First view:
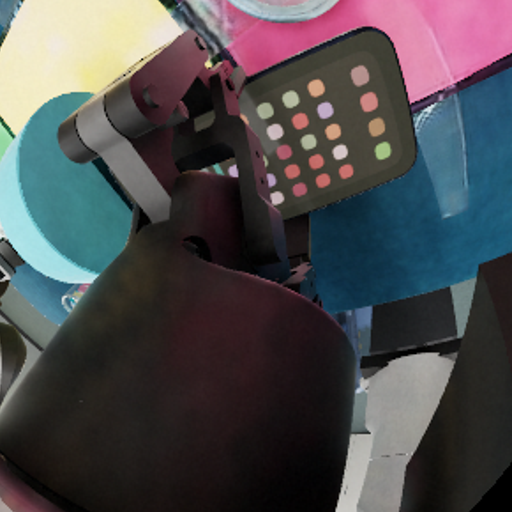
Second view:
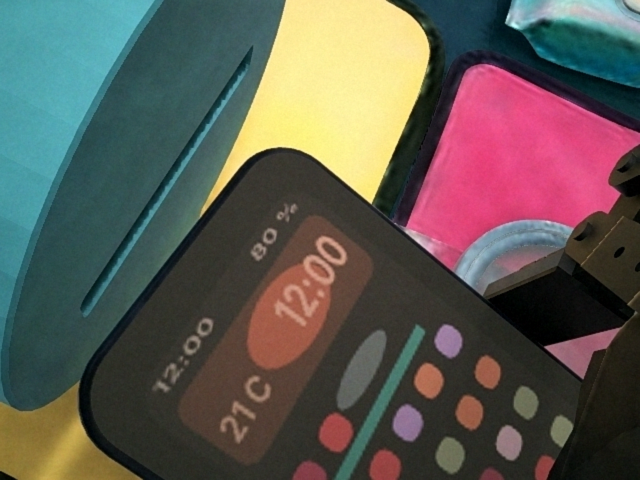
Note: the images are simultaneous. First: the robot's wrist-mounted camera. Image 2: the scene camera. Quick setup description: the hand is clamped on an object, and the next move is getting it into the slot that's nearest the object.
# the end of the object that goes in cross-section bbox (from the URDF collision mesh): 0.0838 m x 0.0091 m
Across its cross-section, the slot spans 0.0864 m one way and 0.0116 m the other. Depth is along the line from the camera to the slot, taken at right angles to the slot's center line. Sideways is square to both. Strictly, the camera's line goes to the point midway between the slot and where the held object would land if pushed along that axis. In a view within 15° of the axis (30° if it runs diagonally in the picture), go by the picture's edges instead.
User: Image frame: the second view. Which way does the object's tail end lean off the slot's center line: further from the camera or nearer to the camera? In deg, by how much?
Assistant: Further, 9°
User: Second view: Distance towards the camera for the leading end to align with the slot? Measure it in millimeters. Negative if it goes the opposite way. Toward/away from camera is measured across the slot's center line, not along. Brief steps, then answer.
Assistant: The second view: leading end at [171, 253], slot at [176, 169]
The first view: leading end at [137, 207], slot at [111, 176]
Let g be the gap along the axis, d the offset away from the second view's camera, and s the offset downward in the second view
s ≈ 18.8 mm
In the second view it looks 7.5 mm out along the axis: 0.98 g + 0.22 d - 0.01 s = 7.5
In the first view it looks 25.5 mm across the axis (down is positive): -0.54 d + 0.84 s = 25.5
Solving: g = 11.9 mm, d = -18.0 mm
Answer: -18.0
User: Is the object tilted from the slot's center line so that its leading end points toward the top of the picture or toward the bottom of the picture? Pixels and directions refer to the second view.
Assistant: Up
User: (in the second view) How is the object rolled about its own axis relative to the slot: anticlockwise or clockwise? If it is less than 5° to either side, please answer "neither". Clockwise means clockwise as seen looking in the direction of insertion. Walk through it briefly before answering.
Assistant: Across its leading end, its midline runs from [73, 379] to [251, 151]
Matched to the slot, that would run from [73, 378] to [250, 152]
So it's rolled about 1° anticlockwise
Answer: neither
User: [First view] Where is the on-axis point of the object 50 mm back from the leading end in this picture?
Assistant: [206, 179]
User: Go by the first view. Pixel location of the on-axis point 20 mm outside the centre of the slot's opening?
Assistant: [130, 165]
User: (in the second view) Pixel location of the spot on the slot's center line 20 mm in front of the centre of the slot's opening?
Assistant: [246, 204]
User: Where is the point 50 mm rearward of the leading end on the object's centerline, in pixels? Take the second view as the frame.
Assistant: [340, 378]
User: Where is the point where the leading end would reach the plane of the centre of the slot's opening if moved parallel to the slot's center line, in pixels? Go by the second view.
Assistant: [124, 229]
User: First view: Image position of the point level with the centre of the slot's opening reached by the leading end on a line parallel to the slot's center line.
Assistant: [126, 212]
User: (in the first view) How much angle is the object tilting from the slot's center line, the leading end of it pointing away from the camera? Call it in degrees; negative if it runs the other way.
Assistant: -14
